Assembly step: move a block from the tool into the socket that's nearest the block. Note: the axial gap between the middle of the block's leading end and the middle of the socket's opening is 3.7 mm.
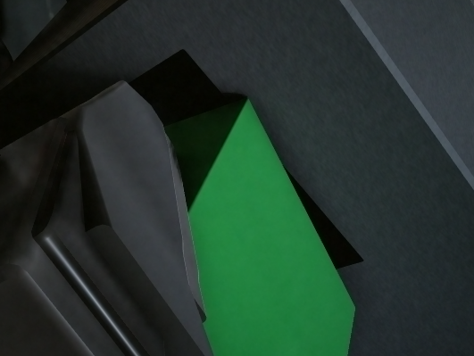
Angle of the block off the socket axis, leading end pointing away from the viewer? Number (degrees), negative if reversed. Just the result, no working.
8.3

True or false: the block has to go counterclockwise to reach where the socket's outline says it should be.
True.

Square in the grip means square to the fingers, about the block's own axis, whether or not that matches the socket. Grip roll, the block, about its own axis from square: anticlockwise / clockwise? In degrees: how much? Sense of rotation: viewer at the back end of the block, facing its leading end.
clockwise, 1.7 degrees

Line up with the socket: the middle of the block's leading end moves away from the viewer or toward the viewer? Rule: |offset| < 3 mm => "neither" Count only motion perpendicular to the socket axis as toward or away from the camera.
neither

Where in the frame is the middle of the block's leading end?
x=225, y=230

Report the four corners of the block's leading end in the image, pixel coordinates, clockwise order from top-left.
x=91, y=151, x=248, y=96, x=356, y=307, x=208, y=331

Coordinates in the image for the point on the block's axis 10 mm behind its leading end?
x=206, y=275

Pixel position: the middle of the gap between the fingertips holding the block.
x=179, y=310

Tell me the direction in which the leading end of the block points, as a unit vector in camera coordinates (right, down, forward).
[0.28, -0.57, 0.77]

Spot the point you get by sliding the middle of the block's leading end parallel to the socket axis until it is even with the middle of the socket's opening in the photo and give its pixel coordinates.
x=232, y=212

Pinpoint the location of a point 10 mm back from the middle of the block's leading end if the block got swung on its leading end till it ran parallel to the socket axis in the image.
x=205, y=282

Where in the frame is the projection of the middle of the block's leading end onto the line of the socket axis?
x=193, y=215
